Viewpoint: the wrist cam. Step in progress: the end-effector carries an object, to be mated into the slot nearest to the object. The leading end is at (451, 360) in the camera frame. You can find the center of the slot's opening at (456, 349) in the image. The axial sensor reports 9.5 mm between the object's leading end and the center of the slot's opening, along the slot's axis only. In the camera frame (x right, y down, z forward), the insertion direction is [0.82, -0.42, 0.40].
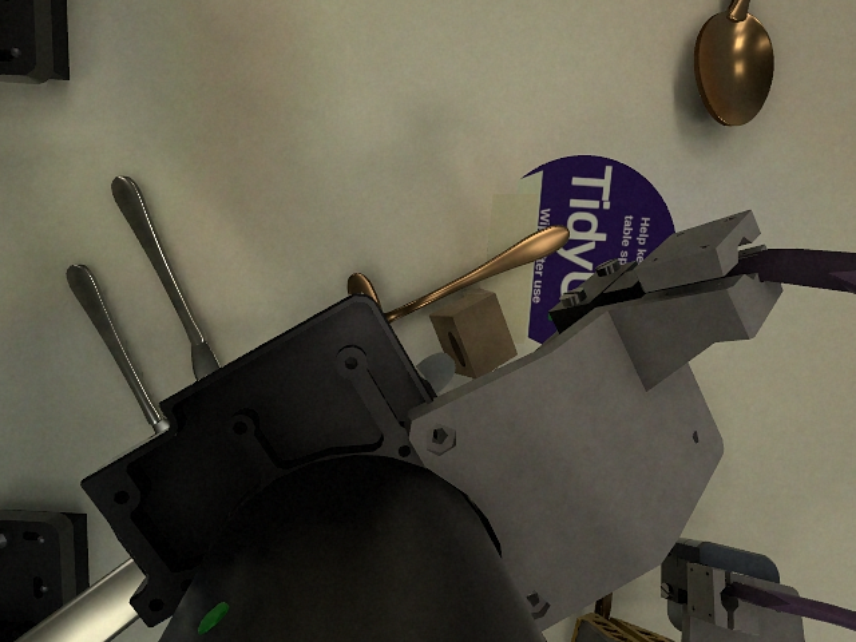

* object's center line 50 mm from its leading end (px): (365, 424)
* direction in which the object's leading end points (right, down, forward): [0.75, -0.49, 0.45]
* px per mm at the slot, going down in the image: 2.0
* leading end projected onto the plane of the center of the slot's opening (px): (467, 351)
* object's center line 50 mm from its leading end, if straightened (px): (358, 414)
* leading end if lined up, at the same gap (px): (441, 358)
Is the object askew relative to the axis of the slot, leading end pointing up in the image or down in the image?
up
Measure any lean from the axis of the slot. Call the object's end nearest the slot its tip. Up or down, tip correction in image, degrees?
Down 6°
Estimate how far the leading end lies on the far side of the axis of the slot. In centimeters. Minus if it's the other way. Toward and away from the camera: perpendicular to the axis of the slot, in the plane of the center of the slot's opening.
-0.96
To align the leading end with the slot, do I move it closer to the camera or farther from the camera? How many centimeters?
farther, 0.96 cm
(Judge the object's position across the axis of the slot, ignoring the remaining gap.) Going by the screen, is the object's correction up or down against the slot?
The correction is up on the screen.
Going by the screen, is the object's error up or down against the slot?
The error is down on the screen.
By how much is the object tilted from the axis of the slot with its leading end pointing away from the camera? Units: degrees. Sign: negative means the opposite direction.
3
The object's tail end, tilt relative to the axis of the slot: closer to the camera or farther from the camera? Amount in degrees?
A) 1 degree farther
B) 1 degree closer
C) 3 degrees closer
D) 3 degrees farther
C
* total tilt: 6 degrees
